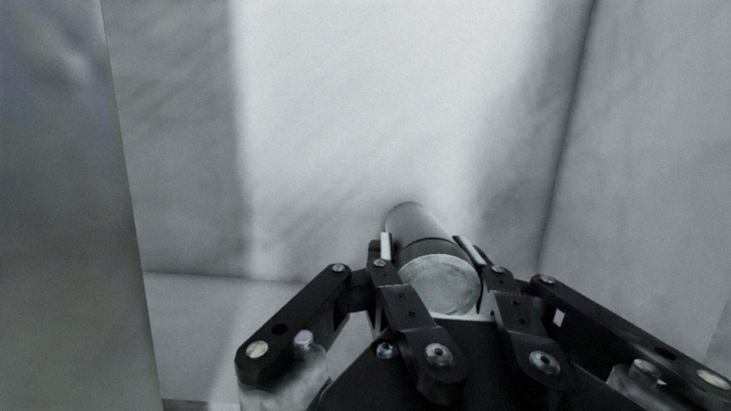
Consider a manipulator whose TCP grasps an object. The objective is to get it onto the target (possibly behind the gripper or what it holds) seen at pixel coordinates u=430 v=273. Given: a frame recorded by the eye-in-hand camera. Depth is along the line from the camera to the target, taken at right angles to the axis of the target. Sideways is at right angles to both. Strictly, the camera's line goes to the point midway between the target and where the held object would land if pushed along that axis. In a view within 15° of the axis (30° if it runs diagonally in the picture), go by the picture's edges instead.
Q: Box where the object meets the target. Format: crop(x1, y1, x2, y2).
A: crop(370, 200, 510, 340)
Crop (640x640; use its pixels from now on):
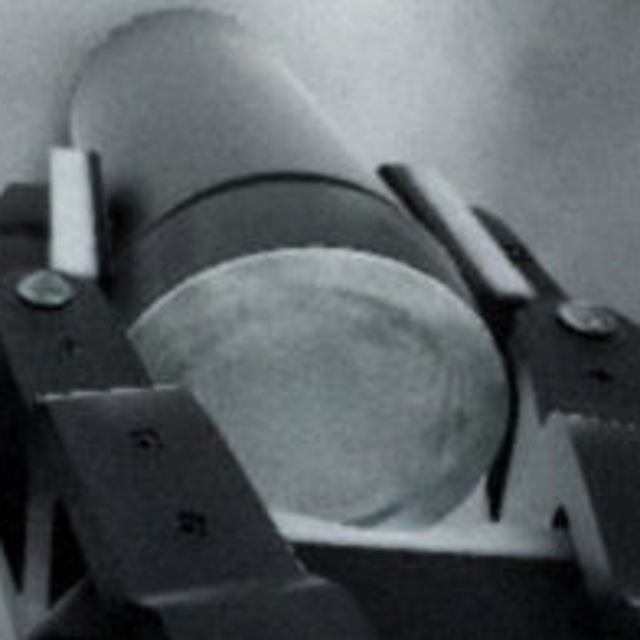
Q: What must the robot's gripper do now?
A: Tilt the object's back end 5.6° right and 9.0° towards the camera, pivoting on its leading end. Shift the object 2.3 mm away from the camera. Then guide it straight on.
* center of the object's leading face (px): (279, 340)
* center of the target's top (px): (278, 337)
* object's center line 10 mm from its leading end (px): (294, 402)
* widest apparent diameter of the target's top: 357 px
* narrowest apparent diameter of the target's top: 319 px
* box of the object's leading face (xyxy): [94, 182, 469, 481]
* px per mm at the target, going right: 8.8
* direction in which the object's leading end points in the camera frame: [0.06, -0.40, 0.92]
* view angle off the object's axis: 38.7°
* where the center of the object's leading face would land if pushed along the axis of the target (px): (270, 320)
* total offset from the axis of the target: 2.3 mm
